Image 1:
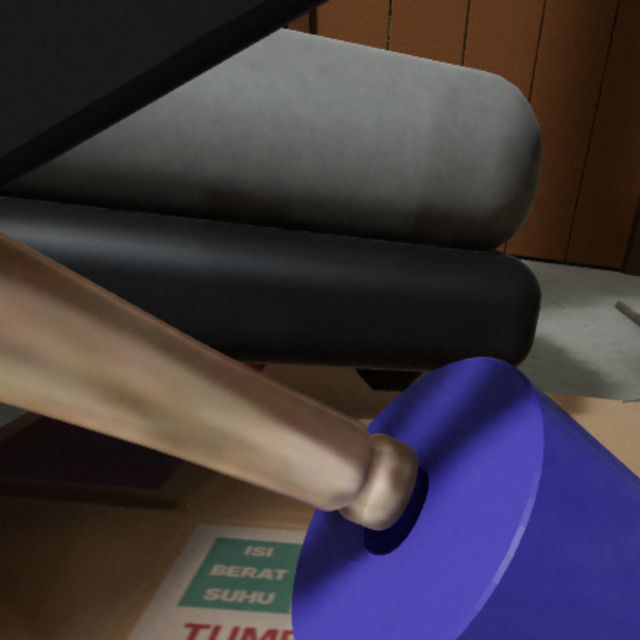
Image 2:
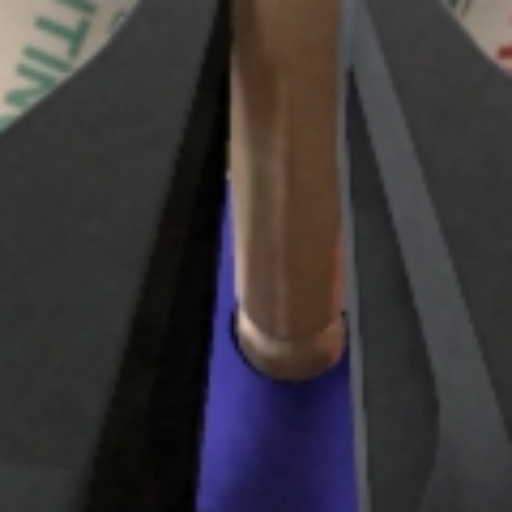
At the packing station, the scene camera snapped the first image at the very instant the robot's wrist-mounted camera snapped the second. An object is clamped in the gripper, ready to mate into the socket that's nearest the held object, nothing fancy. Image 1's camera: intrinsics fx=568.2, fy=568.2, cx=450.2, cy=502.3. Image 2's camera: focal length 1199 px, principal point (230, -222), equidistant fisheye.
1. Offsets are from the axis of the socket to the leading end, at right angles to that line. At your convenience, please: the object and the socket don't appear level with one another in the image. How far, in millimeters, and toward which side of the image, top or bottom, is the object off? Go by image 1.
Toward the top, 2.8 mm
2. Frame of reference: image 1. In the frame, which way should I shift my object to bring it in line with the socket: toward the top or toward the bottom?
bottom
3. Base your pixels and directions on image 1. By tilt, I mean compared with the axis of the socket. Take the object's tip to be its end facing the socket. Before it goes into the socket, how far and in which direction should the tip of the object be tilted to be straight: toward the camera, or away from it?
5° toward the camera
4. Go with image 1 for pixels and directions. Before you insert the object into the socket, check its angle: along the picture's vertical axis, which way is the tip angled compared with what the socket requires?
Up
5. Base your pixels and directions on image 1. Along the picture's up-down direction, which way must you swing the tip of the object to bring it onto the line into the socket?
Downward
